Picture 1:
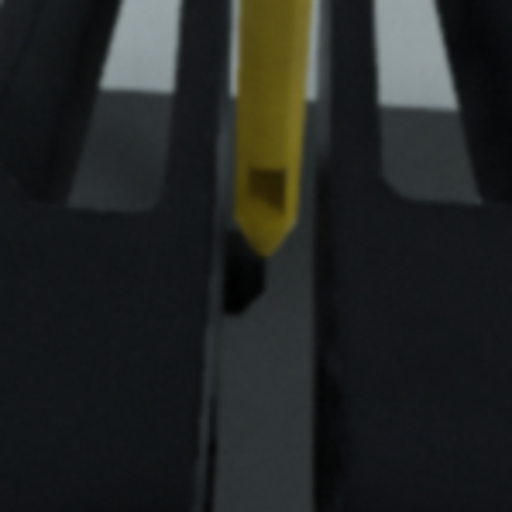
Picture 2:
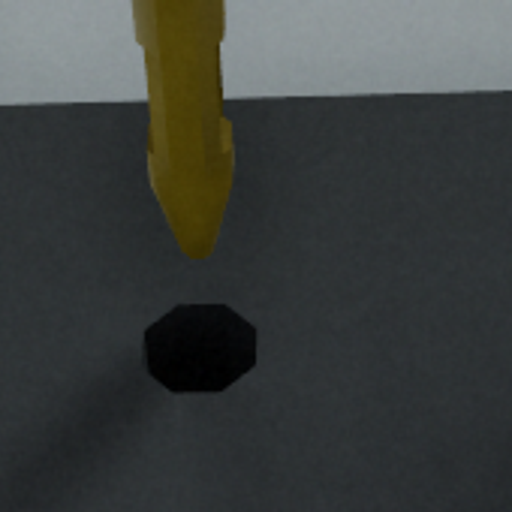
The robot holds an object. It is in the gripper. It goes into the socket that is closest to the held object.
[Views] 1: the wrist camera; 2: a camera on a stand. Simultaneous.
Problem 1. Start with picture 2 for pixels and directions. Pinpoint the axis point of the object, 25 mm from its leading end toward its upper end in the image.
(181, 37)
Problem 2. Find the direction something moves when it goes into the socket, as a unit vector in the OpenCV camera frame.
[0.10, 0.51, 0.85]
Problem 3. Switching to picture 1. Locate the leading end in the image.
(264, 245)
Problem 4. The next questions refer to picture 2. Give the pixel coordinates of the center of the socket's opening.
(199, 348)
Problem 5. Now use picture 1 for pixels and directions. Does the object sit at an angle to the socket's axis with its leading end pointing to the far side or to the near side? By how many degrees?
far side, 1 deg
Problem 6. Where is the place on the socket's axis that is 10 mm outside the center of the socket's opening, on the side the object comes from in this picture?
(225, 233)
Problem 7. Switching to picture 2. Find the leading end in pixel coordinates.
(198, 249)
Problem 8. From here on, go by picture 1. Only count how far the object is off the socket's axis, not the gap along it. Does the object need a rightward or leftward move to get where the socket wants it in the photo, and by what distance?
Leftward, 4.7 mm
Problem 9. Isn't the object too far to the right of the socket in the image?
Yes
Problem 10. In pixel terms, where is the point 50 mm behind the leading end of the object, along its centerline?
(274, 16)
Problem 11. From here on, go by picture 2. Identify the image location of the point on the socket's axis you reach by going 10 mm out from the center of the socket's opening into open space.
(192, 273)
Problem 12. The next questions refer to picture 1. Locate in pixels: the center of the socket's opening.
(223, 270)
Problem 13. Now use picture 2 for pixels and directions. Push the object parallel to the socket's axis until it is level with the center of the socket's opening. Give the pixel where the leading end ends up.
(203, 308)
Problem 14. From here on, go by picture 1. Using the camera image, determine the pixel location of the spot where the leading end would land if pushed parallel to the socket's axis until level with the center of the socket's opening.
(261, 274)
